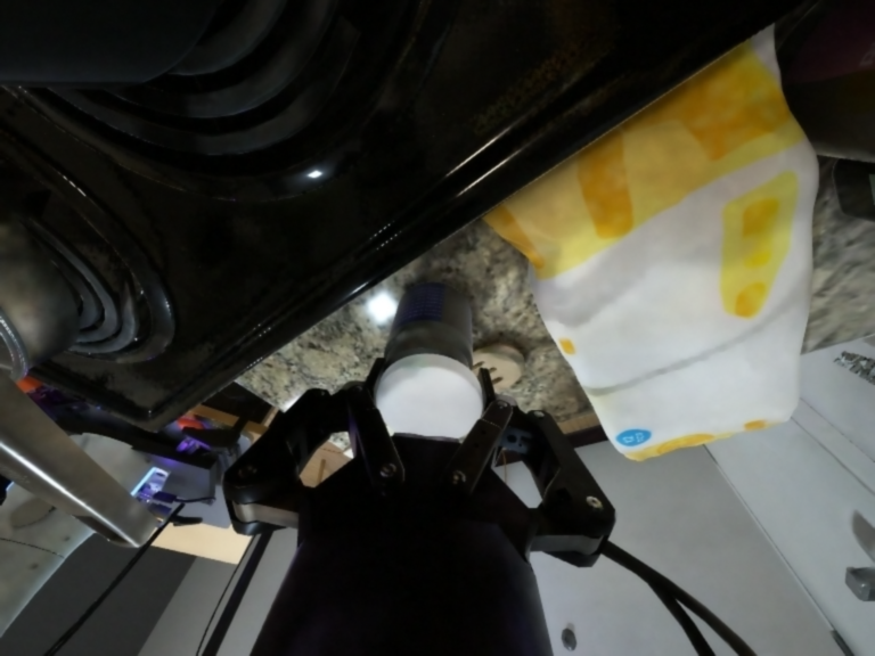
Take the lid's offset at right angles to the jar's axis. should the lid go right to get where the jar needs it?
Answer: no
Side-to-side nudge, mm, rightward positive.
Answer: -4.2 mm
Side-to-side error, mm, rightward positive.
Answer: 4.2 mm
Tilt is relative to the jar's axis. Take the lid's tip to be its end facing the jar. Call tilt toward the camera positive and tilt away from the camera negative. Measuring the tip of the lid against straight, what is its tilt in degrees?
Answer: -7°
